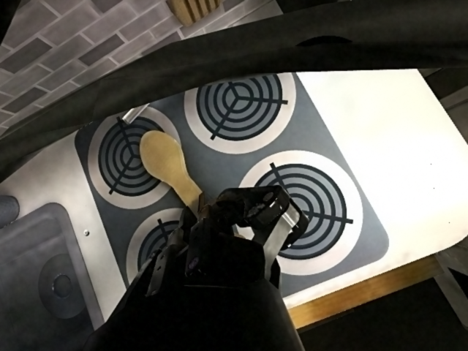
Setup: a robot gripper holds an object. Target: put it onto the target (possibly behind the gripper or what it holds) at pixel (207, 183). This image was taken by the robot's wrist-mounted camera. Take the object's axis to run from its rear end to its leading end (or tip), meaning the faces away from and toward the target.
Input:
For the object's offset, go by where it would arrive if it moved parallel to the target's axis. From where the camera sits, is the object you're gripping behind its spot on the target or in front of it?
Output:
Behind

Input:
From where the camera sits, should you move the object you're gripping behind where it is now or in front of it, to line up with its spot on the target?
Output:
In front

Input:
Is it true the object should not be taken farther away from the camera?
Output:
Yes

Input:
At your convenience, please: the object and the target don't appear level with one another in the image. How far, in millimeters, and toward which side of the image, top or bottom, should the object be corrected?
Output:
Toward the top, 12.7 mm
